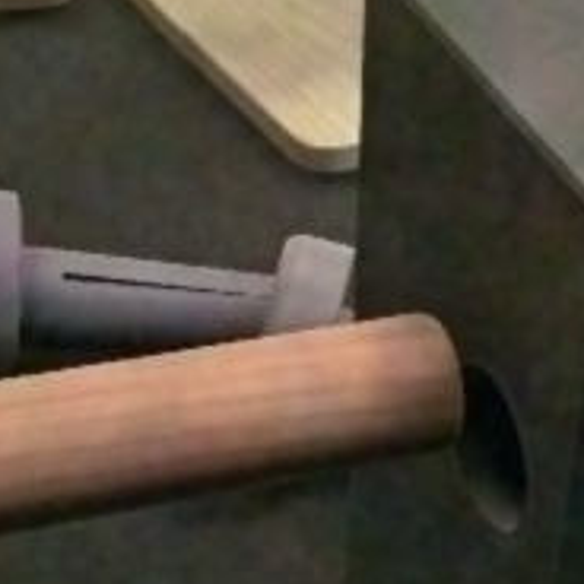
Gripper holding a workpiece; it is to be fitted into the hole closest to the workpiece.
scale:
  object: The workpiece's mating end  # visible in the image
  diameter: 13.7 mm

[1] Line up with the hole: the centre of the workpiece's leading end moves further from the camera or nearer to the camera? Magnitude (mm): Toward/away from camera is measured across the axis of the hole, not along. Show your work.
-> Leading end at (444,380), hole at (486,448)
Gap along the axis ≈ 5.0 mm
Pushed straight in, it lands at (490,369)
Its miss has a component of 22.4 px nearer to the camera
Scale that way ≈ 3.86 px/mm
Offset = 22.4 / 3.86 = 5.8 mm
=> Further, 5.8 mm
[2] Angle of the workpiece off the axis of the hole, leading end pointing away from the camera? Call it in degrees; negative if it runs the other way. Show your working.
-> If it were straight, the workpiece would be seen about 68° from end-on
It's seen about 71° from end-on
Its back end leans 71 - 68 = 3° further from the camera, so its leading end points nearer to the camera
=> -3
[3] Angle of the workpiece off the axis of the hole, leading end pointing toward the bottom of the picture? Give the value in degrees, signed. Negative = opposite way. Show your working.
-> Leading end at (444,380)
30 mm back along its center line: (142,433)
If it were straight, that would be at (149,450)
The difference has a component of 18.9 px toward the top of the picture
At about 10.96 px/mm, that's 18.9 / 10.96 = 1.7 mm
Its back end leans asin(1.7 / 30) = 3° that way, so its leading end points toward the bottom of the picture
=> +3
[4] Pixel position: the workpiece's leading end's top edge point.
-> (431,311)
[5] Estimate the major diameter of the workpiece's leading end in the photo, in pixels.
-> 139 px
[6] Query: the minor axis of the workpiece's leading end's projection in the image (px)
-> 44 px
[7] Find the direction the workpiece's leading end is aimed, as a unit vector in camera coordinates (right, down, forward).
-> [0.92, -0.21, 0.33]
